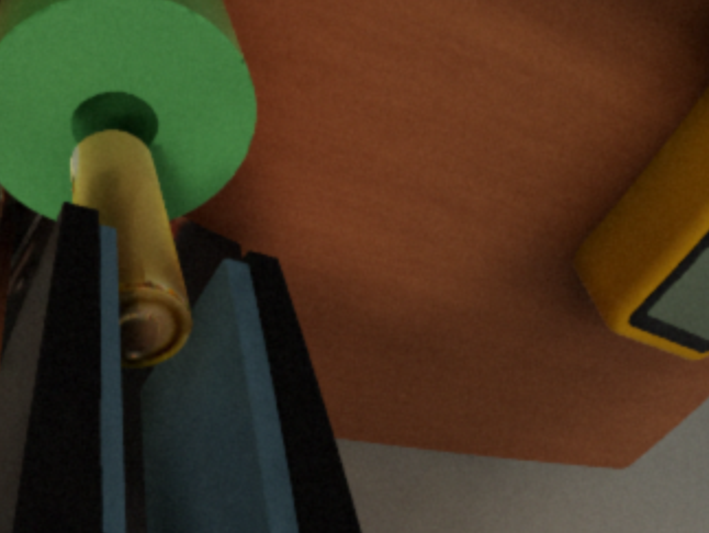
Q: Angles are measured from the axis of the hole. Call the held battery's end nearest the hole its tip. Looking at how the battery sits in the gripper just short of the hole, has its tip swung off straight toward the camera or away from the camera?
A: Its tip has swung 8° away from the camera.

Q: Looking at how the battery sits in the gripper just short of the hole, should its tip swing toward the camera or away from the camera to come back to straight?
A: Its tip should swing 8° toward the camera.

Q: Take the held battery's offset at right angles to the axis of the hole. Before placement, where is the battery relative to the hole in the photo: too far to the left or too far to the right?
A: It's too far to the left.

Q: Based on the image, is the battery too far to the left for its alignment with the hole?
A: Yes

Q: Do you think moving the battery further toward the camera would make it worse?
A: Yes

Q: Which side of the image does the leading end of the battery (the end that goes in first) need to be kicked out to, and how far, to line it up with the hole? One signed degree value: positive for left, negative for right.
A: -3°
